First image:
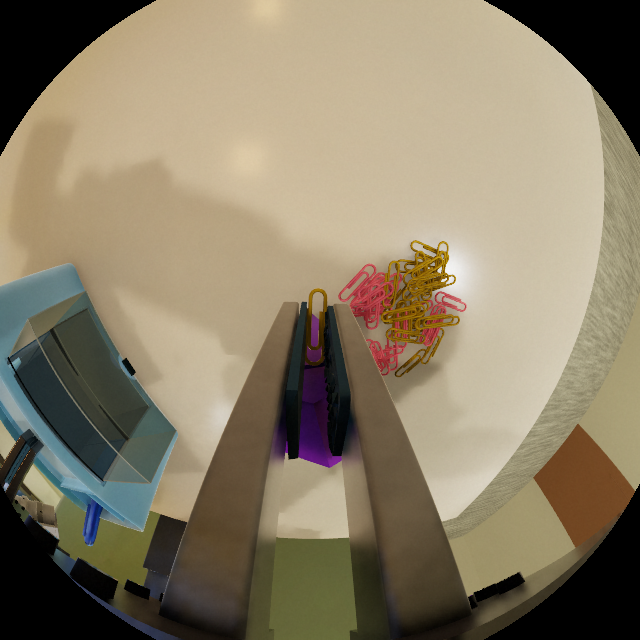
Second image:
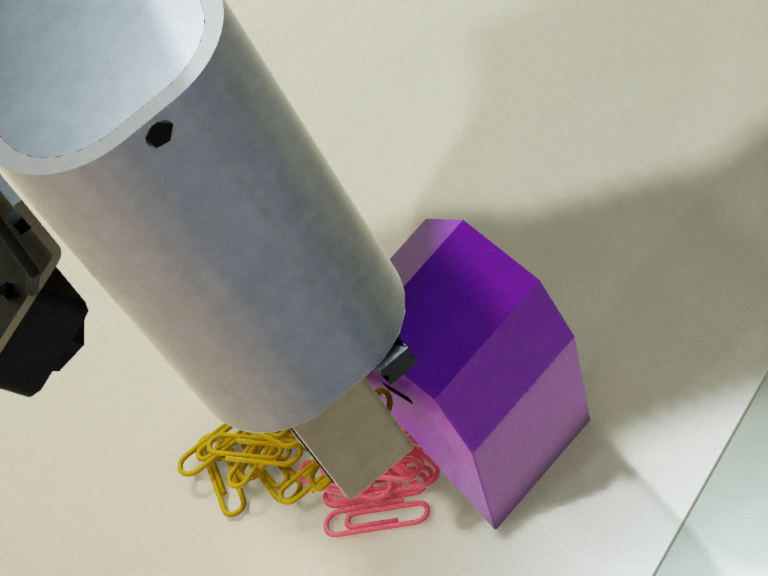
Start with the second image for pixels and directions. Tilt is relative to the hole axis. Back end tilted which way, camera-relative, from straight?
Away from the camera.

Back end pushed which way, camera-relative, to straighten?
Toward the camera.

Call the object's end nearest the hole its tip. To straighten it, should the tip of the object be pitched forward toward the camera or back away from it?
The tip should be pitched back away from the camera.

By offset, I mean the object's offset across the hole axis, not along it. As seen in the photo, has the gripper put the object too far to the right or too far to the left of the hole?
It has put it too far to the left.

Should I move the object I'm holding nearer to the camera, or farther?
I should move it farther.
